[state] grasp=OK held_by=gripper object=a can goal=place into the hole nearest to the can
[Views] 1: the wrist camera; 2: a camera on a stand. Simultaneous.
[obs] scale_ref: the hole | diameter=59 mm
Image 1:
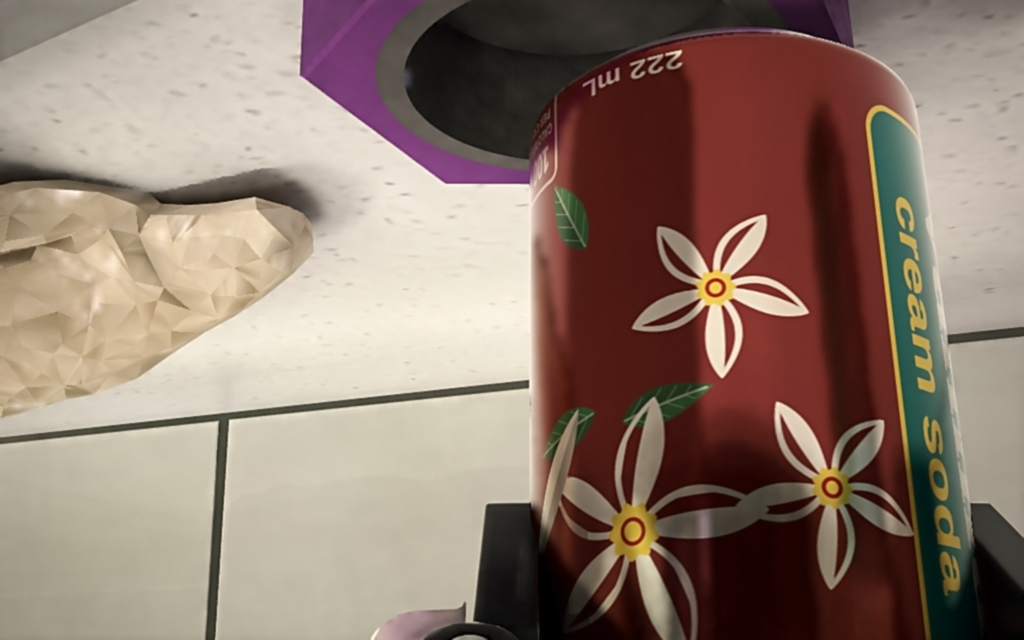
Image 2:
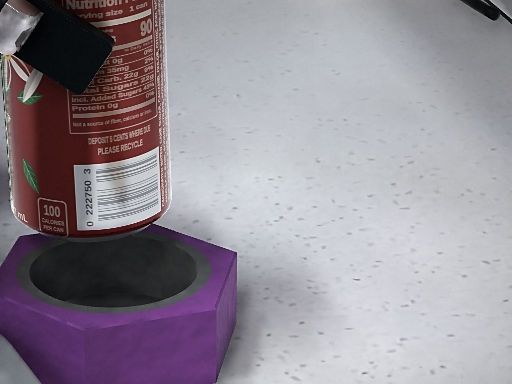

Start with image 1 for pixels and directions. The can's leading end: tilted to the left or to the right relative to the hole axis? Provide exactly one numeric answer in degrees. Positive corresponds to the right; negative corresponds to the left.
+1
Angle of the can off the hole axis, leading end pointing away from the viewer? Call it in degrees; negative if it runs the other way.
+2
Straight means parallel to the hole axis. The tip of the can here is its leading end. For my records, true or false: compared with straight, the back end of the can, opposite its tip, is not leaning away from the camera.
True
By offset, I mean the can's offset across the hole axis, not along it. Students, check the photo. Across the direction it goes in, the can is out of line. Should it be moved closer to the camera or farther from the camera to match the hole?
Farther
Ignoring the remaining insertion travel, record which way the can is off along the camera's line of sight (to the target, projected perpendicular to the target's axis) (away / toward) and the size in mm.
Toward, 8 mm
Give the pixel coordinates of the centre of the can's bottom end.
[715, 112]
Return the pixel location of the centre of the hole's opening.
[582, 81]
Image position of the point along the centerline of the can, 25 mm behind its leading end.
[725, 262]
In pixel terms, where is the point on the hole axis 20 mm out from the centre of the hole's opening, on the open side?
[587, 192]
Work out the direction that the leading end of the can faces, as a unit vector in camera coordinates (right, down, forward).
[0.00, -0.94, 0.35]
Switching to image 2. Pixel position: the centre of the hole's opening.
[113, 270]
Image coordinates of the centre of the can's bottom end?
[92, 215]
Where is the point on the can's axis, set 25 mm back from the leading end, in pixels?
[88, 151]
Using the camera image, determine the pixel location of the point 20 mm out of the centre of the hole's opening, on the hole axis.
[113, 217]
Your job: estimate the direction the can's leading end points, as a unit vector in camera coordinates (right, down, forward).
[0.02, 0.91, 0.41]
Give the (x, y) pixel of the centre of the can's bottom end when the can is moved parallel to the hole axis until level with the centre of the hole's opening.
[93, 245]
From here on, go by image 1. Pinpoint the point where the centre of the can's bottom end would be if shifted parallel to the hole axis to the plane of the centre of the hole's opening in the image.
[710, 44]
